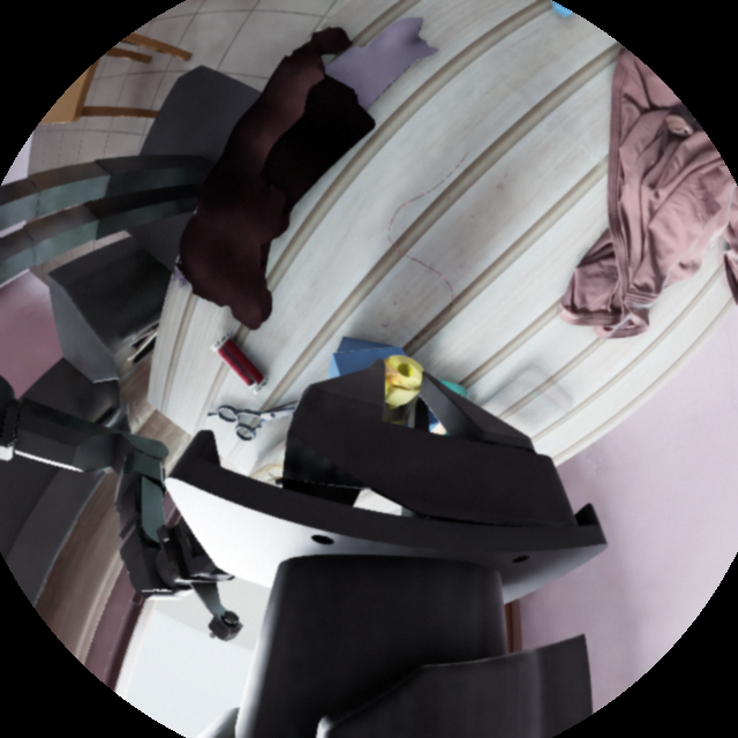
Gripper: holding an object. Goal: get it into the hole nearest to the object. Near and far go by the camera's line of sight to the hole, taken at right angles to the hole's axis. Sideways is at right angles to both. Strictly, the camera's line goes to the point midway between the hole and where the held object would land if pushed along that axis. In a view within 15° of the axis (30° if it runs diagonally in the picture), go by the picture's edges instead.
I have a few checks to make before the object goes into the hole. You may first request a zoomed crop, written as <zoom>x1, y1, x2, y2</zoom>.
<zoom>330, 360, 450, 480</zoom>
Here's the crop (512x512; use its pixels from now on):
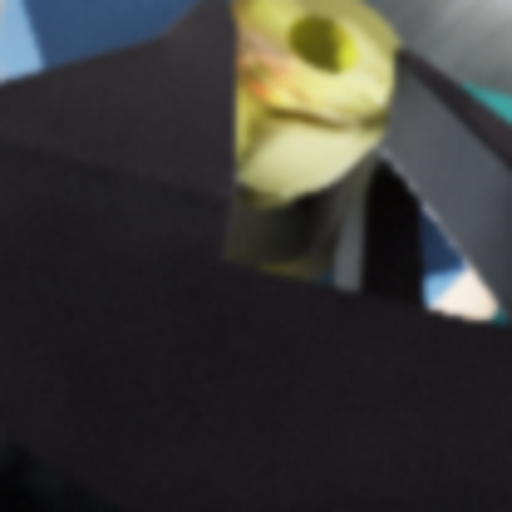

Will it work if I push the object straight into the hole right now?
No. Swing the object's rear end 5° to the near side, pivoting on its leading end. Then guide it straight in.

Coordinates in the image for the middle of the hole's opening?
(244, 172)

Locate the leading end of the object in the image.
(254, 165)

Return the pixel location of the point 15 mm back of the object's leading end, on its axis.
(298, 88)

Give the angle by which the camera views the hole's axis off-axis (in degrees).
37

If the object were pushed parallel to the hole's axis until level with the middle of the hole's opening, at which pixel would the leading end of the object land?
(247, 176)
